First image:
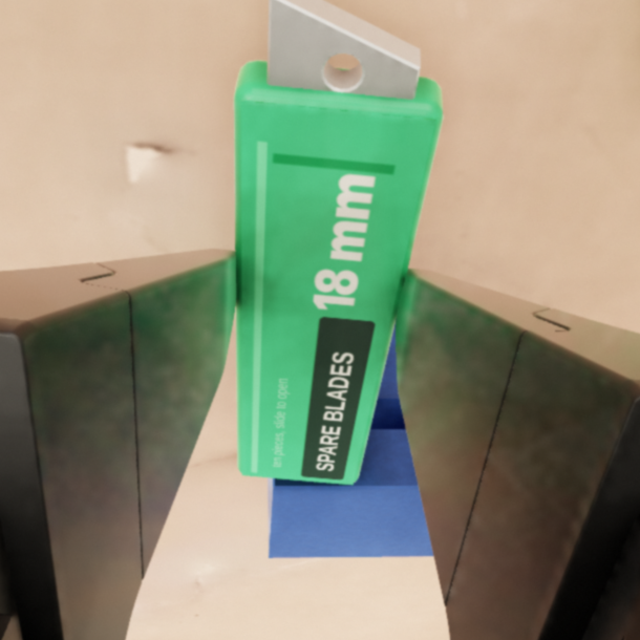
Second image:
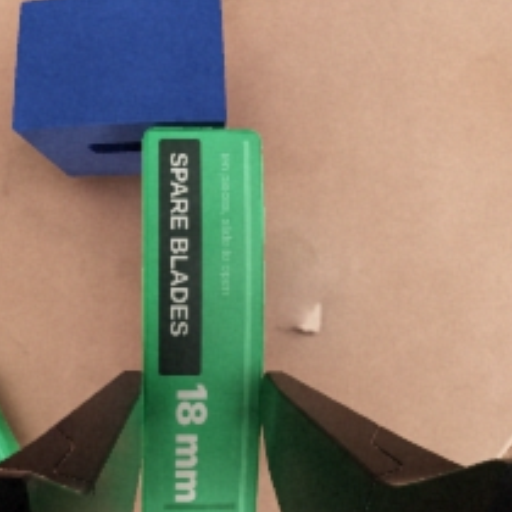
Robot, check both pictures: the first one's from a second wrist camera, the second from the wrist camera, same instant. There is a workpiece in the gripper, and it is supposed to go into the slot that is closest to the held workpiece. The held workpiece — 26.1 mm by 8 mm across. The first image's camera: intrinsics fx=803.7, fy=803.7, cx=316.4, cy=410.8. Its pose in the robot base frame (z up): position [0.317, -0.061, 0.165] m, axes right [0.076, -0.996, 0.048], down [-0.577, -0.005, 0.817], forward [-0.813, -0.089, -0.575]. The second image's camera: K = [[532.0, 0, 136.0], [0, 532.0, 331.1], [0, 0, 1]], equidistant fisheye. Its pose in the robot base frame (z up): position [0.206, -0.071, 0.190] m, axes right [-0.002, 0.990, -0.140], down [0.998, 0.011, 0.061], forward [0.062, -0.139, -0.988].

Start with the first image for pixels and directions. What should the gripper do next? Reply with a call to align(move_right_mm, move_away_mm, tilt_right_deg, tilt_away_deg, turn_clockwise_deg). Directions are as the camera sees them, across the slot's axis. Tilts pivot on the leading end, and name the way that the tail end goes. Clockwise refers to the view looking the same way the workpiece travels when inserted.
align(12.1, 17.9, 0, 0, -6)
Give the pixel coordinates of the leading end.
x=298, y=467
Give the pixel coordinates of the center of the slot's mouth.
x=362, y=413
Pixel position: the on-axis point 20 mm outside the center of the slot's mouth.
x=373, y=358
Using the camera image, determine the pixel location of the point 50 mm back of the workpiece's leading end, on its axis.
x=315, y=313
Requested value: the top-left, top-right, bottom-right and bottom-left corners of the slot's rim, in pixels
x=303, y=397, x=417, y=398, x=422, y=429, x=304, y=429
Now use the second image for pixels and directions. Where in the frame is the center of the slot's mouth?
x=142, y=146
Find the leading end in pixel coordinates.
x=201, y=131
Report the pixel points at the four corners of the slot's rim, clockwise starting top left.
x=86, y=144, x=194, y=140, x=195, y=150, x=93, y=153
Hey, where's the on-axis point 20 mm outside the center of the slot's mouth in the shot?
x=142, y=223
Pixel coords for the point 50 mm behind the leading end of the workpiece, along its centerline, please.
x=202, y=356
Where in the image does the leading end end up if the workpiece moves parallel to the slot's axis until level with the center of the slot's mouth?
x=201, y=126
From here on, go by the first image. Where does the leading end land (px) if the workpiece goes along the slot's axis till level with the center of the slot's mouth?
x=298, y=470
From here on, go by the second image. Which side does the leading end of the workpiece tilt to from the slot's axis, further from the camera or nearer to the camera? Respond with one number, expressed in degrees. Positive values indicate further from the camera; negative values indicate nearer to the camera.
0
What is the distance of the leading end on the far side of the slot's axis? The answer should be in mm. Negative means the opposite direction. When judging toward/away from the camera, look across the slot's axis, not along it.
-16.4
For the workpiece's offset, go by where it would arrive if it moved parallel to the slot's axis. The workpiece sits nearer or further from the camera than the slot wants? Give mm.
Nearer, 16.4 mm.
